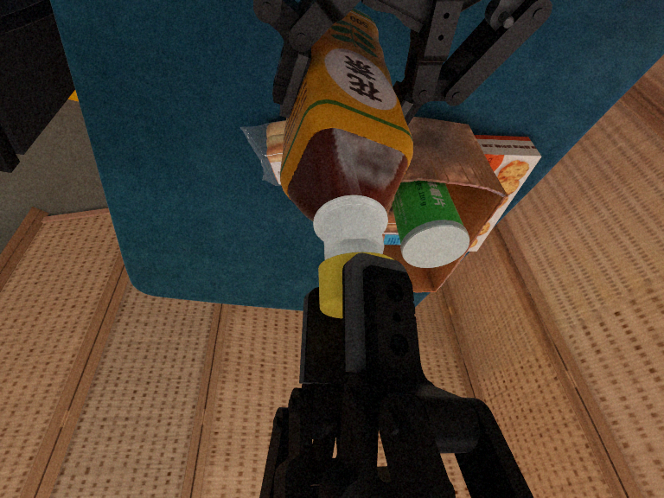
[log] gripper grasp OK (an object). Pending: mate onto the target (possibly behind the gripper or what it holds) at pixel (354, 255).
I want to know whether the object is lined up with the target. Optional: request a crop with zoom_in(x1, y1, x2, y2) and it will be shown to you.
zoom_in(280, 210, 410, 340)
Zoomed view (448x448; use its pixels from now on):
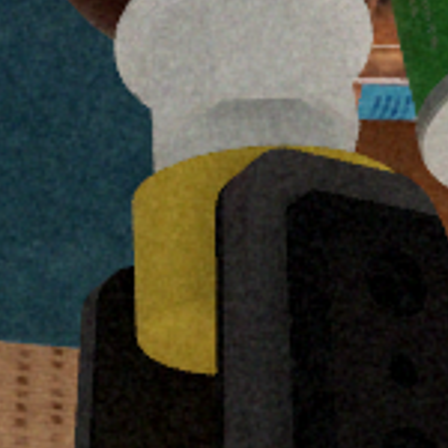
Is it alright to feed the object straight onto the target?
Not yet. Swing the object's rear end 2.8 degrees right and 13.0 degrees to the near side, pivoting on its leading end. Then slide it straight on.
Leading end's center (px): (266, 198)
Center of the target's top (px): (255, 155)
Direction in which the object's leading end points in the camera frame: [-0.03, -0.91, 0.42]
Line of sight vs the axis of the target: 53.5 degrees
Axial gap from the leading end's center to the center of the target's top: 6.3 mm
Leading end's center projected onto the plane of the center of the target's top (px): (261, 154)
